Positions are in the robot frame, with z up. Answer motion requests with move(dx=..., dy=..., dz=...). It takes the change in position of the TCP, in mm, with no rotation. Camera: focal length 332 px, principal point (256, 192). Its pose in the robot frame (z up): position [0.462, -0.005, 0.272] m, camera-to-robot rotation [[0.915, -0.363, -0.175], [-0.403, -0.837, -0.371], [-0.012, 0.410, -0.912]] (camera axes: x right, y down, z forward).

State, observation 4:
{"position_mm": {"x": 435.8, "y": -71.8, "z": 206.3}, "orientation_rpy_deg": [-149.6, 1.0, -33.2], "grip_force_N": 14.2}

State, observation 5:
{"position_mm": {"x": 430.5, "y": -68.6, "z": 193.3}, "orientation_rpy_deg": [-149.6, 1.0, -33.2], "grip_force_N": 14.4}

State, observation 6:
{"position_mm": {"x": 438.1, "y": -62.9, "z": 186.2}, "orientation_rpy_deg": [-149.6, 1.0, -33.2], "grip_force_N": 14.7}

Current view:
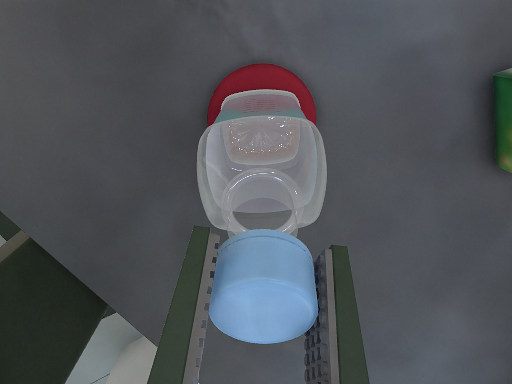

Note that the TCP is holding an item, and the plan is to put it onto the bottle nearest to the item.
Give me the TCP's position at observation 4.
{"x": 435.8, "y": -71.8, "z": 206.3}

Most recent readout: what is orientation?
[-149.6, 1.0, -33.2]
